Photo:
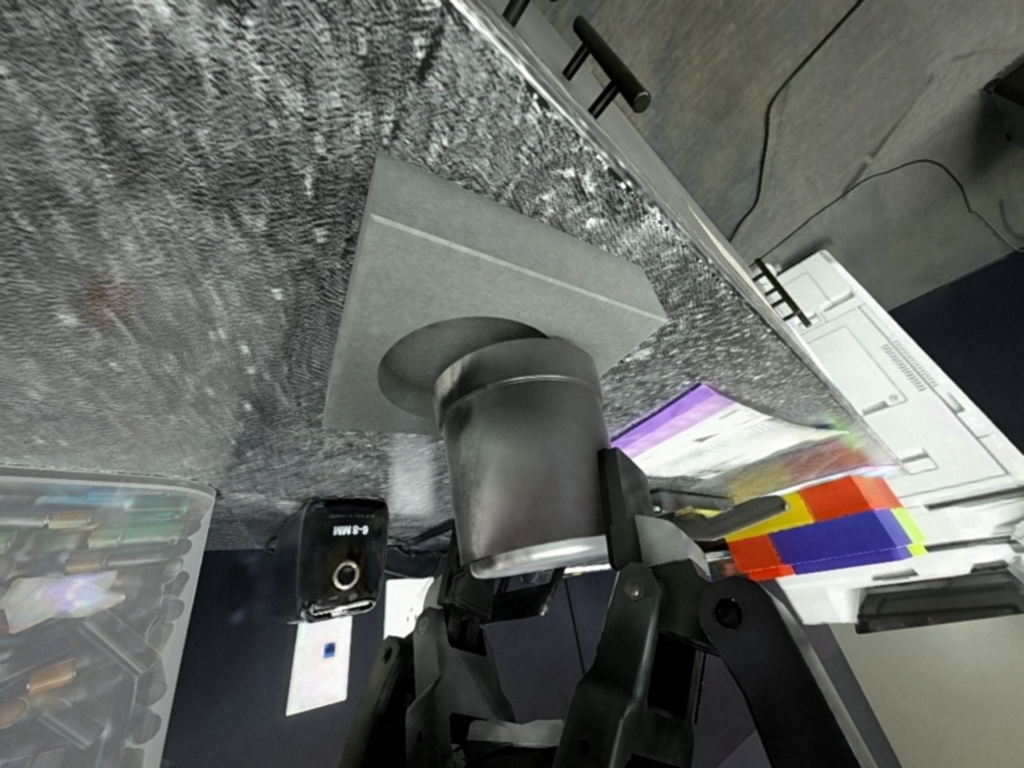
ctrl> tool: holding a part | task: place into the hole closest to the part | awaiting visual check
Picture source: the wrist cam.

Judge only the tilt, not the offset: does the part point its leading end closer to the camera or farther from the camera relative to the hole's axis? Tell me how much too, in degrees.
1° closer
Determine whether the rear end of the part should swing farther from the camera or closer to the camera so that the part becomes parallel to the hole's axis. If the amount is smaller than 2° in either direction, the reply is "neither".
neither
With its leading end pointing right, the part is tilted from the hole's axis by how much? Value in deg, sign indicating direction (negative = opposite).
0
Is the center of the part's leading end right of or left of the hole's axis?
right
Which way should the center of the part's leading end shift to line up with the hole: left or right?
left
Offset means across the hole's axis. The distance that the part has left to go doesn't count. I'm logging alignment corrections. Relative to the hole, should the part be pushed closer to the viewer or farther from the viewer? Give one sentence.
It should be pushed closer to the viewer.
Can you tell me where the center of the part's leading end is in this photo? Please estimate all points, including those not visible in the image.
(515, 389)
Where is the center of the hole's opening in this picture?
(472, 379)
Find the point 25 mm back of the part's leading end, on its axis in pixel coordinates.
(525, 440)
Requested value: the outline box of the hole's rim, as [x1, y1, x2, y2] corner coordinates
[377, 316, 560, 421]
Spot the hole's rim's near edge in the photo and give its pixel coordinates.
(457, 317)
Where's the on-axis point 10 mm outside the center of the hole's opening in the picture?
(474, 399)
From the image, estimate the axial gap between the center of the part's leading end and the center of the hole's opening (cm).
0.33
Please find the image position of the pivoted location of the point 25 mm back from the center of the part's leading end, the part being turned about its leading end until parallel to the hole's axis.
(524, 440)
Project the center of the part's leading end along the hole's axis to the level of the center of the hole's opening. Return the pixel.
(514, 383)
